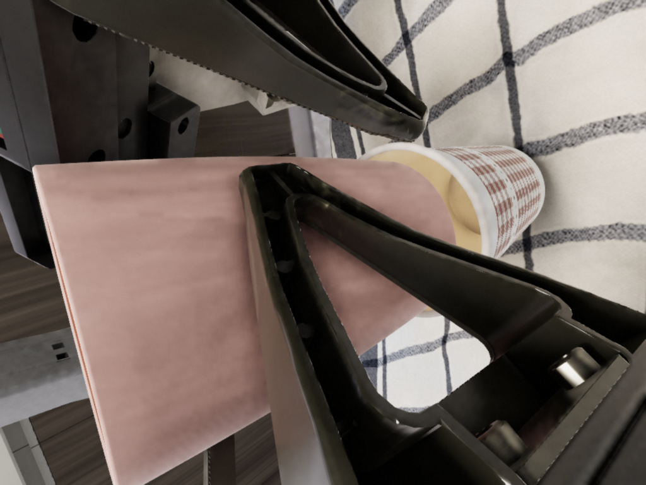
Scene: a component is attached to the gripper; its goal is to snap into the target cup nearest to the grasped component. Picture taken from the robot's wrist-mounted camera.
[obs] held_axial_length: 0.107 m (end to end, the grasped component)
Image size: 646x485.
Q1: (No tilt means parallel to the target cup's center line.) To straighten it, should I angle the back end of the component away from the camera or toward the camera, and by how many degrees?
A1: Toward the camera, 3.3 degrees

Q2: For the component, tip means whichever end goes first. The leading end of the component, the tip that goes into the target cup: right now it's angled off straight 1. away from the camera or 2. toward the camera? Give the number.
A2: 2

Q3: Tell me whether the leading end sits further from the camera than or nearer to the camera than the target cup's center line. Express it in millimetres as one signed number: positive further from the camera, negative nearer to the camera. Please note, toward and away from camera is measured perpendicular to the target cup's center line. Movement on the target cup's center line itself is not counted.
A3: -2.7

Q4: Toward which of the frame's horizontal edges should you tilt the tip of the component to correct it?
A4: Toward the top edge

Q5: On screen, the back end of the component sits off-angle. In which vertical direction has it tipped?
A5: Up

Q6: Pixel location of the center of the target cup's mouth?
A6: (398, 235)

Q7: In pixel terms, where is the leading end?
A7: (392, 237)

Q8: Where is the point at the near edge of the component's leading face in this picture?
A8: (451, 210)

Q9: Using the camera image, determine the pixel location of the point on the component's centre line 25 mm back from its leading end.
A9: (344, 251)

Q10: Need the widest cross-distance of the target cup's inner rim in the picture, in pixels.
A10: 169

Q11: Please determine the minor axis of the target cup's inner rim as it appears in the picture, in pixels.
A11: 134

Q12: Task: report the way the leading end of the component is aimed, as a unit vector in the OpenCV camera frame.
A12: [0.79, -0.20, 0.59]

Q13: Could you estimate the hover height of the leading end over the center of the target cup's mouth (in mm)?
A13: 7.5

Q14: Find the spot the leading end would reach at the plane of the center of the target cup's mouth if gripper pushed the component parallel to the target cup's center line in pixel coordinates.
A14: (403, 232)

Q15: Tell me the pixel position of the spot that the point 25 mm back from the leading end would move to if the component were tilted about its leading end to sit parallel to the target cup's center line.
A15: (349, 256)
